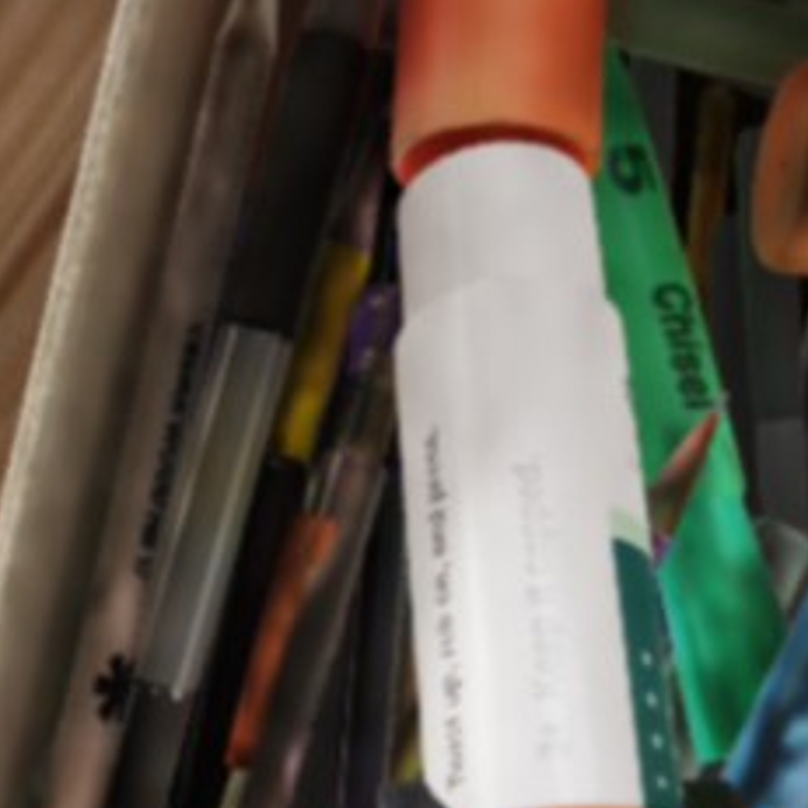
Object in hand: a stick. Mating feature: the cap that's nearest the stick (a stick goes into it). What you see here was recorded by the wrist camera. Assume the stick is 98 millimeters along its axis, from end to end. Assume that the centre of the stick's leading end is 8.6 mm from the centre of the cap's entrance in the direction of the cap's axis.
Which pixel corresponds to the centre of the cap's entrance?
(494, 167)
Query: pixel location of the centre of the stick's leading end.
(493, 208)
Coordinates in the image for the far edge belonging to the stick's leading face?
(494, 266)
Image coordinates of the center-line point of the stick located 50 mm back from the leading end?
(531, 582)
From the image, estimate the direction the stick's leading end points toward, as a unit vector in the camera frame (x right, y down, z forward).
[-0.04, -0.93, 0.36]
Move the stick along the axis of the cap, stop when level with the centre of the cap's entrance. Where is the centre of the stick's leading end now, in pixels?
(496, 140)
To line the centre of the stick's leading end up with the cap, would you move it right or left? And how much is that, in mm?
left, 0.1 mm
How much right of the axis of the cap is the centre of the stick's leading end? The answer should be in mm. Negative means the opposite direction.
+0.1
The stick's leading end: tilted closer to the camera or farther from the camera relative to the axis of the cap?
farther
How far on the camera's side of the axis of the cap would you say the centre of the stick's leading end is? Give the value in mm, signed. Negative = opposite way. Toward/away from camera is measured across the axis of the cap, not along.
+7.8
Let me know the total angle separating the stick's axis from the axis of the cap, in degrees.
16°
